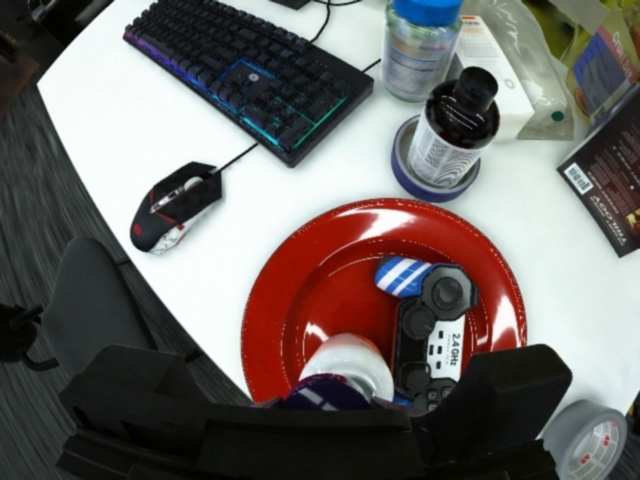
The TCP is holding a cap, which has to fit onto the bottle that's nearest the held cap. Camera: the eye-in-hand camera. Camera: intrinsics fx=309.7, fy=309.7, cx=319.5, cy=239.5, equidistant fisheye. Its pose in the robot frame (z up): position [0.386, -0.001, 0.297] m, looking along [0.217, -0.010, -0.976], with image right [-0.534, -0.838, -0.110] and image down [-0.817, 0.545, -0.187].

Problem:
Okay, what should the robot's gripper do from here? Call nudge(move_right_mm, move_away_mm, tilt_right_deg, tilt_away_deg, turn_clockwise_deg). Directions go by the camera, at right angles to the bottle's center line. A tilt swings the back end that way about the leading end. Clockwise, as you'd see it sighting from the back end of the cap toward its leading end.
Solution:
nudge(9.0, -2.1, -5, 0, 0)
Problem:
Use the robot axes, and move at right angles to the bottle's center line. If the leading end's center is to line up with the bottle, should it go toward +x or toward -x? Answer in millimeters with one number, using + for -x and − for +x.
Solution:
4.4
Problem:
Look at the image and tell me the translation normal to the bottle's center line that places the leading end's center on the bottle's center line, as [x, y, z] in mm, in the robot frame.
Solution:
[-4.4, -8.2, 0.0]
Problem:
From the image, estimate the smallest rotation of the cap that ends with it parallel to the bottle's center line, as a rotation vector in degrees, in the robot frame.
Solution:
[-4, 3, 0]
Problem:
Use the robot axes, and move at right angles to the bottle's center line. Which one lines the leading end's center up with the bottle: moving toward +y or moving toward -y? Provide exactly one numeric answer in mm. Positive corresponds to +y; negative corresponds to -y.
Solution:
-8.2
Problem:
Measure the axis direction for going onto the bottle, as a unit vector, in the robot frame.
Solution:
[0.00, 0.00, -1.00]
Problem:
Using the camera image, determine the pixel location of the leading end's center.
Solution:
(326, 414)
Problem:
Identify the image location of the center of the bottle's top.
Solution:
(344, 405)
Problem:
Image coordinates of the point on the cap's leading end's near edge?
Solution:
(333, 373)
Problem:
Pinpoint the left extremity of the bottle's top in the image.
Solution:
(310, 399)
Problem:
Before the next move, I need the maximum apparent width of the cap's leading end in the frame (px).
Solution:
89 px
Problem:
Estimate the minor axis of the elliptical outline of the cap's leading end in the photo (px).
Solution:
78 px
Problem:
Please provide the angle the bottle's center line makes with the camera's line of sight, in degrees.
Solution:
20°
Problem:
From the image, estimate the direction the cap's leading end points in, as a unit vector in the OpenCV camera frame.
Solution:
[0.02, 0.18, 0.98]
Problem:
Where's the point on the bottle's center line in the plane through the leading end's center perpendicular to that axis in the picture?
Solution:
(343, 413)
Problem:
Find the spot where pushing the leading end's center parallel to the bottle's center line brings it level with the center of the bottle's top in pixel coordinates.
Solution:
(328, 406)
